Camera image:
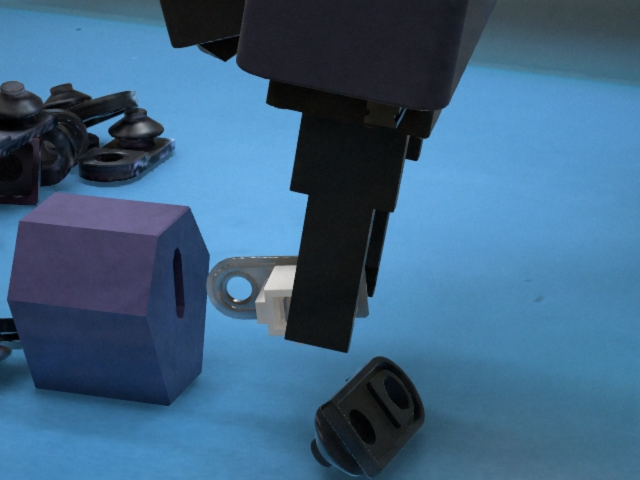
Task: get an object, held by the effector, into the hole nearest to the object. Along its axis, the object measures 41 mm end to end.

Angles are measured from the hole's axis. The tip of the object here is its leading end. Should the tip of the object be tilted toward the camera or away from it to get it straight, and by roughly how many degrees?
Away from the camera, 8.6°

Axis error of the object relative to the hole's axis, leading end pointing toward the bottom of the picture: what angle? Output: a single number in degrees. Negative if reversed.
7.5

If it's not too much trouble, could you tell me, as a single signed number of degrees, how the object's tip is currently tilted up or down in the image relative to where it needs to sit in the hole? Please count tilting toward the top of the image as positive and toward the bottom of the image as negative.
-7.5°

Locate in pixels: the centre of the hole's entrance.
(178, 284)

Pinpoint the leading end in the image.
(206, 289)

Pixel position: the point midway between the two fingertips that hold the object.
(331, 312)

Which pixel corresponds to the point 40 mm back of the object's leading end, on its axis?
(362, 286)

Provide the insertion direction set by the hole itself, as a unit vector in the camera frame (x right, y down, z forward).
[-0.93, -0.10, 0.35]

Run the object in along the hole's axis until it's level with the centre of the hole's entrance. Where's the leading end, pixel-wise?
(178, 285)
